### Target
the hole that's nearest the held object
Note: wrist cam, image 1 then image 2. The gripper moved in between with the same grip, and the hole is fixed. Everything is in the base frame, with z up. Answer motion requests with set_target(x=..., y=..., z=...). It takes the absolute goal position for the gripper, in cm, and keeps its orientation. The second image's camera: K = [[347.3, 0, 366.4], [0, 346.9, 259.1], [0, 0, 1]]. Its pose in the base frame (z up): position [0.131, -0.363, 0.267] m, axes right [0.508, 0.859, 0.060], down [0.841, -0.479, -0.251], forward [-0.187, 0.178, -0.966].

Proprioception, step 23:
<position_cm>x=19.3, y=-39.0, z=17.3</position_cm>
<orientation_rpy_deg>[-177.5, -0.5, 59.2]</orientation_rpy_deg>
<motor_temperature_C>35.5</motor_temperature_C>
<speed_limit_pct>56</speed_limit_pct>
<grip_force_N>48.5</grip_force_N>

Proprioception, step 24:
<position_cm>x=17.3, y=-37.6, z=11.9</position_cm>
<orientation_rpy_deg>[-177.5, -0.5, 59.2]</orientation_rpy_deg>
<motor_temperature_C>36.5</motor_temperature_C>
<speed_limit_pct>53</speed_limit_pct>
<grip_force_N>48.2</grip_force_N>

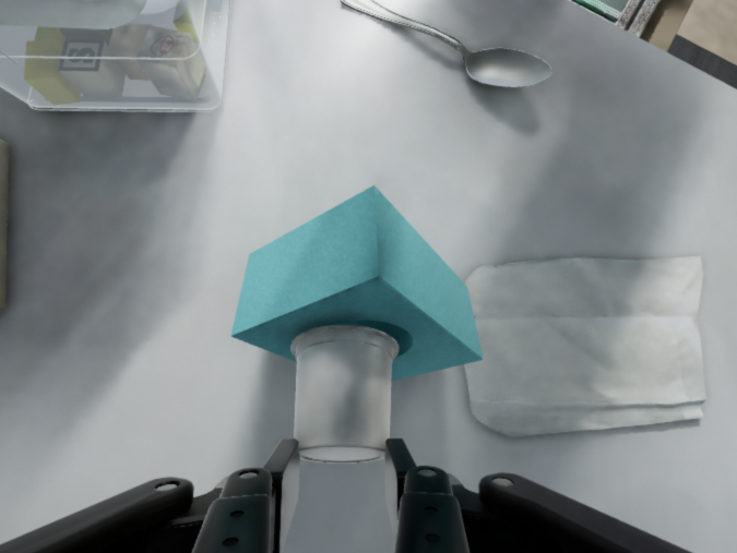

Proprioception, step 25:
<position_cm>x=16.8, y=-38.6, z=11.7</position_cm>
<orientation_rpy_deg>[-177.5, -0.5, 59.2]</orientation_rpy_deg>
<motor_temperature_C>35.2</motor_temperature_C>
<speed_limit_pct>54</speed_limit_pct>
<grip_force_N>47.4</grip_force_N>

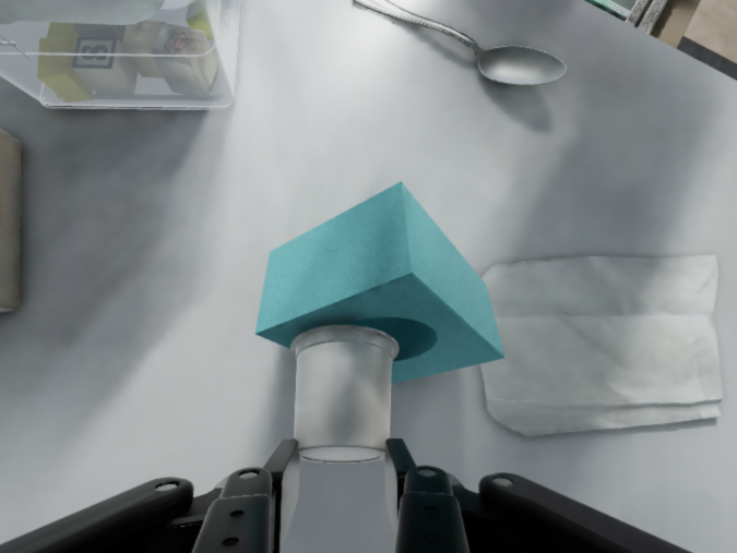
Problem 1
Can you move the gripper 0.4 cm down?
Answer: set_target(x=16.8, y=-38.6, z=11.3)
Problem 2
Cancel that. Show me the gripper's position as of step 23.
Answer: x=19.3, y=-39.0, z=17.3
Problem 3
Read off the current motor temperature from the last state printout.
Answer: 35.2 C
